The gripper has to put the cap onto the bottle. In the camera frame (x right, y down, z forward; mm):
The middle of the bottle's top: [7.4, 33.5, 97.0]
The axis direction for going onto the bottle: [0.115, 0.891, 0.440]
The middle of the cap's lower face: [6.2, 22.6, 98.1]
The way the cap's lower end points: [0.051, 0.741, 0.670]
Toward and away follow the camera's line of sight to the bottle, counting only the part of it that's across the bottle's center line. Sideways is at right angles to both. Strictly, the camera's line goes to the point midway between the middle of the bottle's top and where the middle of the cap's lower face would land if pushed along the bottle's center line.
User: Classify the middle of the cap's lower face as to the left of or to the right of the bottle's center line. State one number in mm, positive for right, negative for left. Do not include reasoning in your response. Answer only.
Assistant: -0.1
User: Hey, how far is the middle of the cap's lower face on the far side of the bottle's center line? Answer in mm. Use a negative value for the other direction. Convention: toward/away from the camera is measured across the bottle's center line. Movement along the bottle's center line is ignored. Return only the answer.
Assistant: 5.8
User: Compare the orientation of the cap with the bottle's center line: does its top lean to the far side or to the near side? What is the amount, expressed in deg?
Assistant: 16° to the near side
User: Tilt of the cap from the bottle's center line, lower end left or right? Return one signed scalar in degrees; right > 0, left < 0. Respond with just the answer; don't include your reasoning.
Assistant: -3
